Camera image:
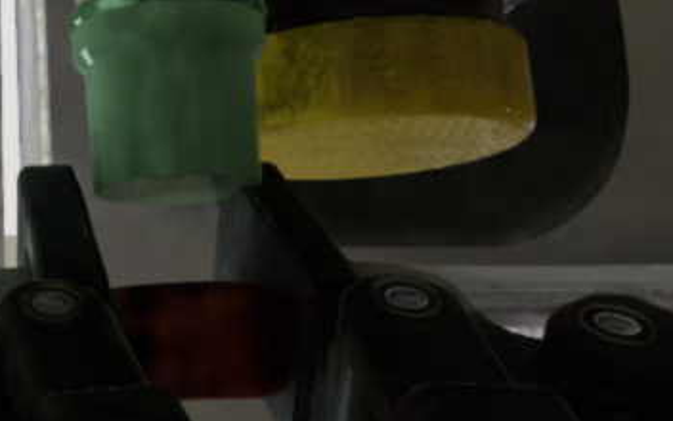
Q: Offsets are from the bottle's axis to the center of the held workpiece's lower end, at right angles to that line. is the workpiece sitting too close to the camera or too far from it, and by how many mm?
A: too close to the camera, 5 mm
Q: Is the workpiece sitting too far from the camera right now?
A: No
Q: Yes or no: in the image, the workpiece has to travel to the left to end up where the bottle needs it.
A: No
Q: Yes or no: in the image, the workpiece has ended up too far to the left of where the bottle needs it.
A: Yes
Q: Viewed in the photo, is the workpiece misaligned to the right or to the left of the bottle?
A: Left
